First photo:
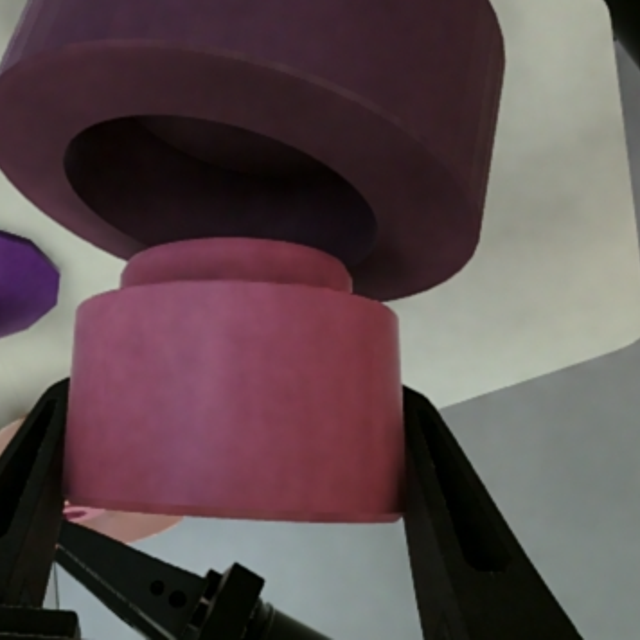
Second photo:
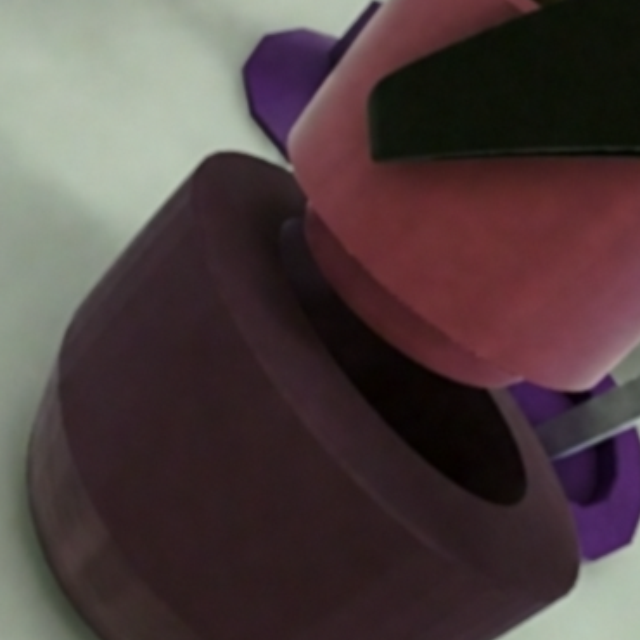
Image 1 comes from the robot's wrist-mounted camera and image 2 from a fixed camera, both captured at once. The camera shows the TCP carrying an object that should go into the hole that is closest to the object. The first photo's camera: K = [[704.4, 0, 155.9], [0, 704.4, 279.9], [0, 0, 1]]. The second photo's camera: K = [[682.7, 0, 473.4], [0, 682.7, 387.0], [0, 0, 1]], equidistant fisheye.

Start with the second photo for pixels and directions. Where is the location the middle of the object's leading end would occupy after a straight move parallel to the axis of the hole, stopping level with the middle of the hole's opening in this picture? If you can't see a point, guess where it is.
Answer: (376, 322)
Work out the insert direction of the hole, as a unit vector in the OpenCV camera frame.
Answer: [-0.76, 0.60, 0.24]
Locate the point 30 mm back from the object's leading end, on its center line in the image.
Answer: (514, 174)
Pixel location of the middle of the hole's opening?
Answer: (413, 353)
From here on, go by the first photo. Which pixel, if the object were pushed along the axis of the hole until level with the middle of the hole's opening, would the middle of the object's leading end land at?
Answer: (245, 231)
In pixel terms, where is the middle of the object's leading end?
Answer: (234, 272)
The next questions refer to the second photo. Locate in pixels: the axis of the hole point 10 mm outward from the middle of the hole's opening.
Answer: (448, 324)
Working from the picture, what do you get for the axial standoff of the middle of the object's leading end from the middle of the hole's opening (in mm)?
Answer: 11.3 mm
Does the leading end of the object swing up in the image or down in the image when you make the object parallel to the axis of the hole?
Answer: Up
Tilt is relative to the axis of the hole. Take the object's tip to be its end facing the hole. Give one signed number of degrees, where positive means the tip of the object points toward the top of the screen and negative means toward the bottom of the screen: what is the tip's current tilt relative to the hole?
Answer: -8
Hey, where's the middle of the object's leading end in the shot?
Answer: (418, 287)
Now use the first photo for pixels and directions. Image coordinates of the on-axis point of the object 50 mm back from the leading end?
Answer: (229, 482)
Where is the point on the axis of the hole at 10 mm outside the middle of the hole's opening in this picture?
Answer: (204, 247)
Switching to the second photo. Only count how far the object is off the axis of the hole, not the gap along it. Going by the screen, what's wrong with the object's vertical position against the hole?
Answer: It's high
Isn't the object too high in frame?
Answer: Yes
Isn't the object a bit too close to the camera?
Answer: Yes
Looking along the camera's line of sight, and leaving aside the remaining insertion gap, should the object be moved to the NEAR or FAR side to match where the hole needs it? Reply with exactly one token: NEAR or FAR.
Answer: FAR
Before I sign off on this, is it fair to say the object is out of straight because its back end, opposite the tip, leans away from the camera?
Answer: No
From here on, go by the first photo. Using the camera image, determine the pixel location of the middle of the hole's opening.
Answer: (214, 210)
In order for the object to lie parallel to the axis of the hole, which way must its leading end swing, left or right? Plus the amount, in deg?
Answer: Right, 14°
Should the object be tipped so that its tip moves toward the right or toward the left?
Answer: Its tip should move toward the right.
